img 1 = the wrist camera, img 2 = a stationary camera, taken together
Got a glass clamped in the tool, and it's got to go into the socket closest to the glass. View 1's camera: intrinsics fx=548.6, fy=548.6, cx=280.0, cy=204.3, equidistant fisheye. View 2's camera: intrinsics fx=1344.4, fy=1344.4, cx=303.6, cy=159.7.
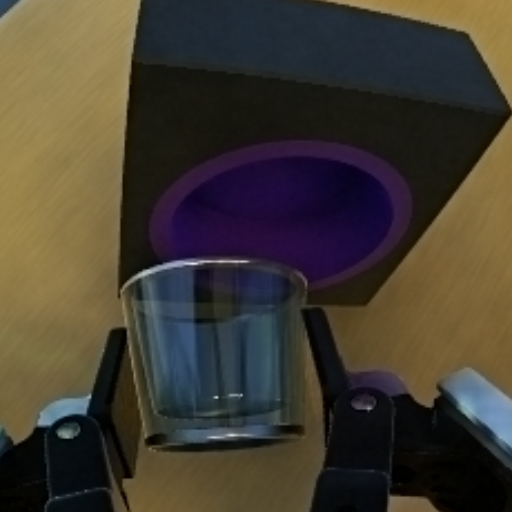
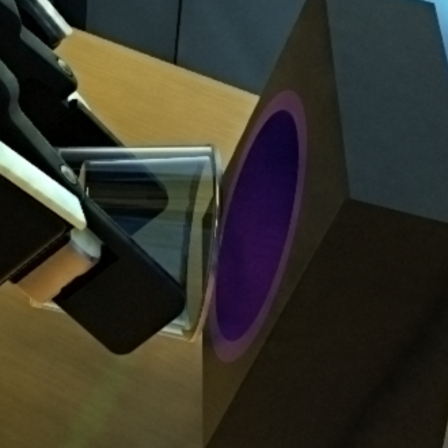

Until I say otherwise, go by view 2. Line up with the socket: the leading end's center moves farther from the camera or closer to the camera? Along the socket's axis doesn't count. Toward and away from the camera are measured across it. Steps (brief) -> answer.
View 2: leading end at [203, 242], socket at [254, 224]
View 1: leading end at [214, 293], socket at [282, 233]
Let g be the gap along the axis, d the offset away from view 2's camera, and s the offset downward in view 2
s ≈ 7.1 mm
In view 2 it looks 11.3 mm out along the axis: 0.96 g + 0.26 d = 11.3
In view 1 it looks -20.3 mm across the axis (right is positive): -0.92 d + 0.4 s = -20.3
Solving: g = 5.0 mm, d = 25.2 mm
Answer: closer
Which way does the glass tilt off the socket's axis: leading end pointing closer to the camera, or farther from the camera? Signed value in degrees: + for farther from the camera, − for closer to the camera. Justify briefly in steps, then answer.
Leading end at [203, 242]
10 mm back along its center line: [163, 238]
If it were straight, that would be at [164, 233]
The difference has a component of 0.6 px farther from the camera
At about 0.83 px/mm, that's 0.6 / 0.83 = 0.7 mm
Its tail end leans asin(0.7 / 10) = 4° that way, so its leading end points closer to the camera
Answer: -4
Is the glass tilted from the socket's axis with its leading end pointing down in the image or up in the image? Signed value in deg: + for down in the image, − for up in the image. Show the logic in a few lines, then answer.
Leading end at [203, 242]
10 mm back along its center line: [163, 238]
If it were straight, that would be at [164, 233]
The difference has a component of 5.2 px down in the image
At about 4.08 px/mm, that's 5.2 / 4.08 = 1.3 mm
Its tail end leans asin(1.3 / 10) = 7° that way, so its leading end points up in the image
Answer: -7
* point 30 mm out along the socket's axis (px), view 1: [298, 347]
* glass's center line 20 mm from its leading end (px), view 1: [219, 366]
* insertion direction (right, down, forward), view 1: [-0.11, -0.79, 0.60]
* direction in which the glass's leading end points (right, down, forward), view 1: [-0.11, -0.87, 0.48]
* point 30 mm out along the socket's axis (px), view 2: [129, 194]
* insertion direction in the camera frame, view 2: [0.93, 0.24, 0.29]
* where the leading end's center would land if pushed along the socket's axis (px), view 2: [221, 246]
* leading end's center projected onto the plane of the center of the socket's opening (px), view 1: [213, 277]
